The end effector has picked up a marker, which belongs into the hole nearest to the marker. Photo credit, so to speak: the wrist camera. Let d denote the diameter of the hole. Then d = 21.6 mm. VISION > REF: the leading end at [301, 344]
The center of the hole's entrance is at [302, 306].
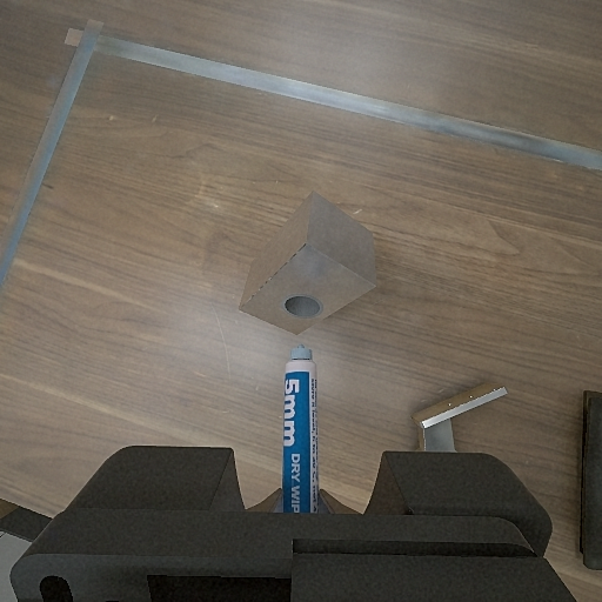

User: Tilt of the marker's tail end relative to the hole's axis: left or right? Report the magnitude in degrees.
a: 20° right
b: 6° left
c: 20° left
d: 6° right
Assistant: d

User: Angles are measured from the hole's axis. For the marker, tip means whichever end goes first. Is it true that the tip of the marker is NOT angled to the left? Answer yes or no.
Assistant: no

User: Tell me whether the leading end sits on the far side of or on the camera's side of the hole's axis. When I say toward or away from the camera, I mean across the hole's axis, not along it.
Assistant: far side

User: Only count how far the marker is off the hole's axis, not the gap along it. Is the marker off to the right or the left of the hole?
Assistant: It's off to the right.

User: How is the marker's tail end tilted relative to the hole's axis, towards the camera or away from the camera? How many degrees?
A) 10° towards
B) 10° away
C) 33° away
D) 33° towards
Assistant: B

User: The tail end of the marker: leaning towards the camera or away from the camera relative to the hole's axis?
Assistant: away

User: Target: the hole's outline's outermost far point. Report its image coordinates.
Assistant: [301, 316]

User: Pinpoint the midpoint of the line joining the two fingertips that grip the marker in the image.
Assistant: [299, 496]

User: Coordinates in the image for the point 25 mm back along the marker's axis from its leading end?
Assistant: [301, 388]

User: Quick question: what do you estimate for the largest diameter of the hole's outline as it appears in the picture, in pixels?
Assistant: 35

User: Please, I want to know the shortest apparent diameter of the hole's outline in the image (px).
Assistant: 20

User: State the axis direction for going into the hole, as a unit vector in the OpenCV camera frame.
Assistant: [0.10, -0.81, 0.58]

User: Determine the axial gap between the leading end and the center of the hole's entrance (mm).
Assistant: 22

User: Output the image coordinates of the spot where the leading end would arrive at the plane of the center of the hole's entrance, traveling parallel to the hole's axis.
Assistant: [304, 313]

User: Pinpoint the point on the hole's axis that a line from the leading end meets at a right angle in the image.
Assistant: [298, 338]
